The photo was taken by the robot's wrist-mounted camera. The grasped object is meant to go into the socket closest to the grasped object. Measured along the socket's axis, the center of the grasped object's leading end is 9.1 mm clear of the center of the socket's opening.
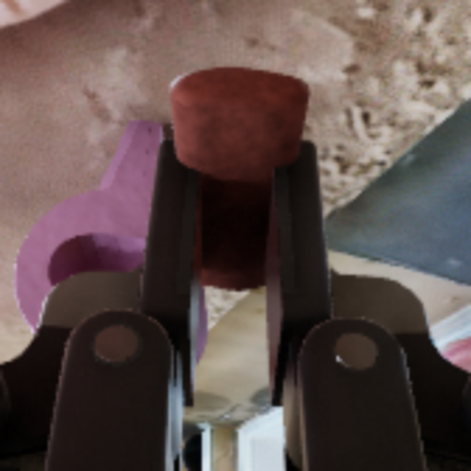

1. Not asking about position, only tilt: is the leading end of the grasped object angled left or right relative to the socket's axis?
left
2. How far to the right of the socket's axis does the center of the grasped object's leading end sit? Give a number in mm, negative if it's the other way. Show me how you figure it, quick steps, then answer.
Leading end at [233, 268], socket at [105, 267]
Gap along the axis ≈ 9.1 mm
Pushed straight in, it lands at [233, 290]
Its miss has a component of 121.3 px right
Scale that way ≈ 5.09 px/mm
Offset = 121.3 / 5.09 = 23.8 mm
Answer: +23.8
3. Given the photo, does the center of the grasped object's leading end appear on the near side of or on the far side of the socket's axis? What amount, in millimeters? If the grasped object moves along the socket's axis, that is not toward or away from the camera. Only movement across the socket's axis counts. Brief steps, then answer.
Leading end at [233, 268], socket at [105, 267]
Gap along the axis ≈ 9.1 mm
Pushed straight in, it lands at [233, 290]
Its miss has a component of 47.6 px to the near side
Scale that way ≈ 4.57 px/mm
Offset = 47.6 / 4.57 = 10.4 mm
Answer: 10.4 mm to the near side
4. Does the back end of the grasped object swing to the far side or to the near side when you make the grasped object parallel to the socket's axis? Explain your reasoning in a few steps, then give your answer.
If it were straight, the grasped object would be seen about 28° from end-on
It's seen about 40° from end-on
Its back end leans 40 - 28 = 12° to the far side, so its leading end points to the near side
Answer: near side
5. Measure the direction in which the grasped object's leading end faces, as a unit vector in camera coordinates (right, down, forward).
[-0.12, 0.75, 0.65]
